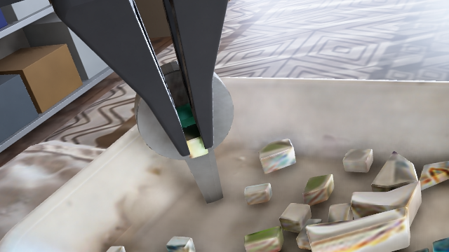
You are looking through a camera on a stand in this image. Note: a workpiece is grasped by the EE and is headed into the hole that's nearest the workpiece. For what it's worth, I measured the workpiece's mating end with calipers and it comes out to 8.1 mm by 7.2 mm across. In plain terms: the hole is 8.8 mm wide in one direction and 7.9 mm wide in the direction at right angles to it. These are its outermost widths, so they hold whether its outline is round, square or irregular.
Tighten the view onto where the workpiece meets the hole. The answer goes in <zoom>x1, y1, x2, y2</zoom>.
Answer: <zoom>130, 90, 230, 190</zoom>
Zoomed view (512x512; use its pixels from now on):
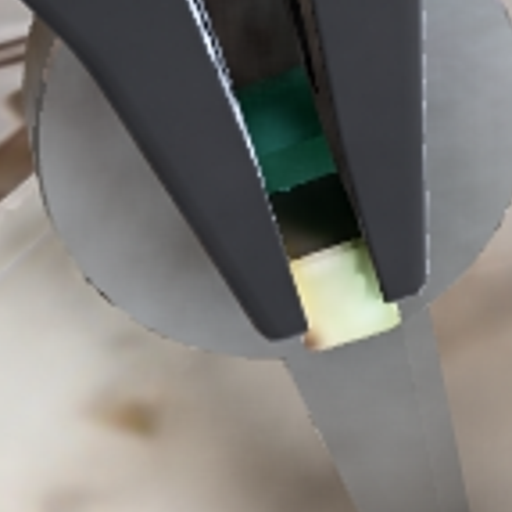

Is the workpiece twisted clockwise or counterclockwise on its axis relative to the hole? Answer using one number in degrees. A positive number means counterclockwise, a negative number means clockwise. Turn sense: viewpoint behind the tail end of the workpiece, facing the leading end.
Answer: 0

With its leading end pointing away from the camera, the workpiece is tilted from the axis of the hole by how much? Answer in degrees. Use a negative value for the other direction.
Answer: -1

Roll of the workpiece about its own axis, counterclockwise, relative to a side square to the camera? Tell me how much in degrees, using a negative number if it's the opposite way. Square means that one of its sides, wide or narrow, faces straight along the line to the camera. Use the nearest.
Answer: -1

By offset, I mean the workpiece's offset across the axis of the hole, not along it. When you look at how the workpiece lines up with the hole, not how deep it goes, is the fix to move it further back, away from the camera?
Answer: No

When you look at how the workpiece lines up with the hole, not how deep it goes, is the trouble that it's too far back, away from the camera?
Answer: Yes

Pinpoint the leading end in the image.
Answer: (316, 224)

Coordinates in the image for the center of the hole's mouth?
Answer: (288, 135)

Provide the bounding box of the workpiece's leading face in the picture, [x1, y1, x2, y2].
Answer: [262, 166, 369, 281]

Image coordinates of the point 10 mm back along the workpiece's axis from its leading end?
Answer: (337, 281)

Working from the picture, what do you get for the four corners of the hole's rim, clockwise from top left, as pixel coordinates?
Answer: (224, 103), (318, 70), (350, 166), (258, 199)

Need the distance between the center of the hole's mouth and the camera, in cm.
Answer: 21.7 cm

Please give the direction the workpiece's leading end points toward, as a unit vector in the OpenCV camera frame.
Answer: [-0.21, -0.41, 0.89]

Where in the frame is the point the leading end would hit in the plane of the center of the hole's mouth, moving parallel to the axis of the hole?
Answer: (298, 180)

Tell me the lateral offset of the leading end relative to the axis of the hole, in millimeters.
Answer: 4.0 mm
